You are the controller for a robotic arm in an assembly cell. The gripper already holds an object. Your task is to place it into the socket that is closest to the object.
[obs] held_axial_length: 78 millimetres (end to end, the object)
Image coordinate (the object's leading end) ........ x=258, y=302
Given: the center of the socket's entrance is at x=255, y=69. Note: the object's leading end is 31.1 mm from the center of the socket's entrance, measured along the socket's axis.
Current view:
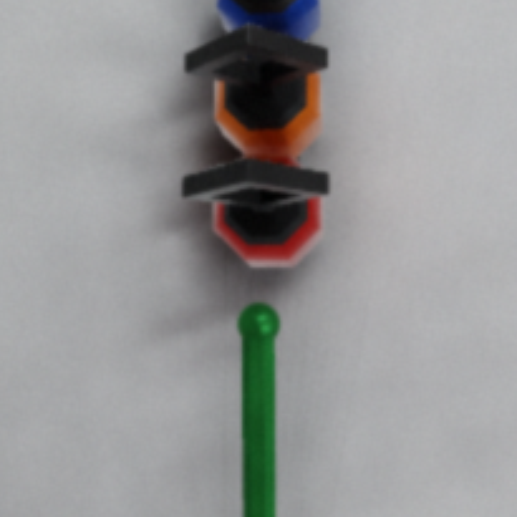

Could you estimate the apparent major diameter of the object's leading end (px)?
39
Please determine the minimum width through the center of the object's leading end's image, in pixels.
5
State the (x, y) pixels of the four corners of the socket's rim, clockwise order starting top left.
x=210, y=71, x=250, y=54, x=300, y=68, x=260, y=83
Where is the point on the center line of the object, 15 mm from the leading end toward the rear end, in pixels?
x=259, y=424
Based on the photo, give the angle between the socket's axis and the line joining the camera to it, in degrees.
71
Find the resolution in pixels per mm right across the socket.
7.6
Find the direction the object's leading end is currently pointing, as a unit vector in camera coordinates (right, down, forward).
[-0.01, -1.00, 0.02]
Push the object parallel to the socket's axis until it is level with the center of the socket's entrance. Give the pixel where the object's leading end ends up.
x=258, y=62
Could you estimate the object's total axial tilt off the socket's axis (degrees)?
3
